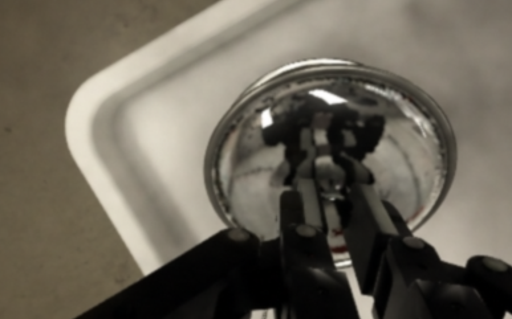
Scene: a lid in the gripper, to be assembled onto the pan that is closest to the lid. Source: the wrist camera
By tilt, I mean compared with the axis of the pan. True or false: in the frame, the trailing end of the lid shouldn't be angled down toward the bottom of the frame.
True
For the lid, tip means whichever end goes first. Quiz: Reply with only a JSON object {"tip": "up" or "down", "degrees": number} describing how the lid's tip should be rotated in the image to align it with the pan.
{"tip": "down", "degrees": 24}
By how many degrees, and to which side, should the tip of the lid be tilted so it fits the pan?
3° to the right
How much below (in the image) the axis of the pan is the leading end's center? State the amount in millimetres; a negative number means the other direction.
-3.3
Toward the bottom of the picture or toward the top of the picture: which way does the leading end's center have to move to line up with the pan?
down
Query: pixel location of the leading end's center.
(324, 176)
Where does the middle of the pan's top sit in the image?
(319, 169)
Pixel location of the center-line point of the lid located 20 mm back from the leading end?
(330, 210)
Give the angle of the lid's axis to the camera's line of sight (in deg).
38°
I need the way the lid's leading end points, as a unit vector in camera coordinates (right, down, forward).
[0.08, -0.59, 0.80]
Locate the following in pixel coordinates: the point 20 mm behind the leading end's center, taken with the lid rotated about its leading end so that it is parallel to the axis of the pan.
(329, 189)
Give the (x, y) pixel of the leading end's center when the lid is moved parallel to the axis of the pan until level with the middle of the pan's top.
(319, 162)
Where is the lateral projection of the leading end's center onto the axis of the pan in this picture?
(324, 184)
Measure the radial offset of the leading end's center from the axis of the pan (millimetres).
3.3 mm
